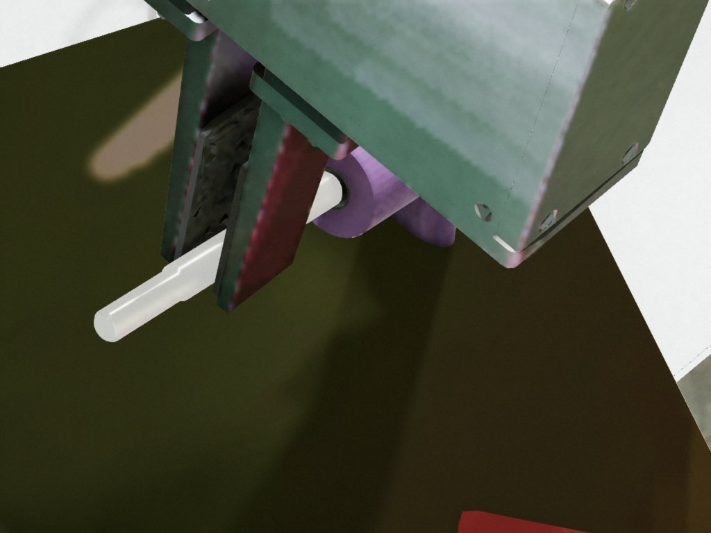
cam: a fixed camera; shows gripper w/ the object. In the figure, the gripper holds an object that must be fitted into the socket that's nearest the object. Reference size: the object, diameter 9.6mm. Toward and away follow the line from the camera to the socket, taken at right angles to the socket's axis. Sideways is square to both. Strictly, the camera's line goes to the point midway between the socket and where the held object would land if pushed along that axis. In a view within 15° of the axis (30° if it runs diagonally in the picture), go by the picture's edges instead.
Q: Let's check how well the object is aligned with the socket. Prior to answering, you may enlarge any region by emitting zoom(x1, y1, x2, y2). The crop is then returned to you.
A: zoom(280, 150, 380, 250)
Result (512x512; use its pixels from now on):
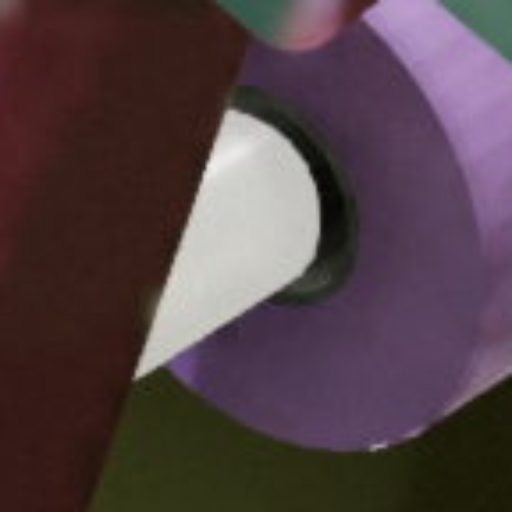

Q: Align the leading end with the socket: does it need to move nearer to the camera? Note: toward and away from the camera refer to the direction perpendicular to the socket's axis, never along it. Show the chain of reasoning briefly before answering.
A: Leading end at (258, 187), socket at (263, 195)
Gap along the axis ≈ 1.5 mm
Pushed straight in, it lands at (278, 175)
Its miss has a component of 23.0 px nearer to the camera
Scale that way ≈ 13.57 px/mm
Offset = 23.0 / 13.57 = 1.7 mm
Answer: No

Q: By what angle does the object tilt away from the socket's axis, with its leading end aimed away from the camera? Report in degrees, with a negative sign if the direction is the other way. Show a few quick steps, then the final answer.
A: If it were straight, the object would be seen about 48° from end-on
It's seen about 48° from end-on
Its back end leans 48 - 48 = 0°
Answer: 0

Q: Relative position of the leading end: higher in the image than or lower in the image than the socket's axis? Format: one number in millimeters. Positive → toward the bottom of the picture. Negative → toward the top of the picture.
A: -0.5

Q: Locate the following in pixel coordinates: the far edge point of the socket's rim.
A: (202, 234)

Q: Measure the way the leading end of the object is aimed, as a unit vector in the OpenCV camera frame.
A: [0.62, -0.41, 0.67]
